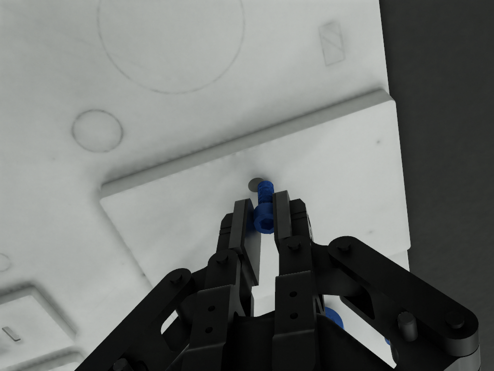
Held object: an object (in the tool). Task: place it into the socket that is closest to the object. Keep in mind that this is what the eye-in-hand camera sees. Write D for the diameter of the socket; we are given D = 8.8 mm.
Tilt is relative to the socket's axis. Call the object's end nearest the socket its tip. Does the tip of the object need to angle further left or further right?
Further left
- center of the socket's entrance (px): [256, 185]
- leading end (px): [265, 186]
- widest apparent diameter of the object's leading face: 16 px
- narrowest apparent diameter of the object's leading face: 13 px
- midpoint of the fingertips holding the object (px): [266, 220]
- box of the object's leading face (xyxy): [257, 179, 273, 192]
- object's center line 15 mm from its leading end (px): [266, 205]
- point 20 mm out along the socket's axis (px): [264, 209]
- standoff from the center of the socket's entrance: 2.1 mm
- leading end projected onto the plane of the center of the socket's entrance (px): [264, 183]
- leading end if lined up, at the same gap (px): [257, 187]
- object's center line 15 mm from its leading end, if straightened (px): [271, 204]
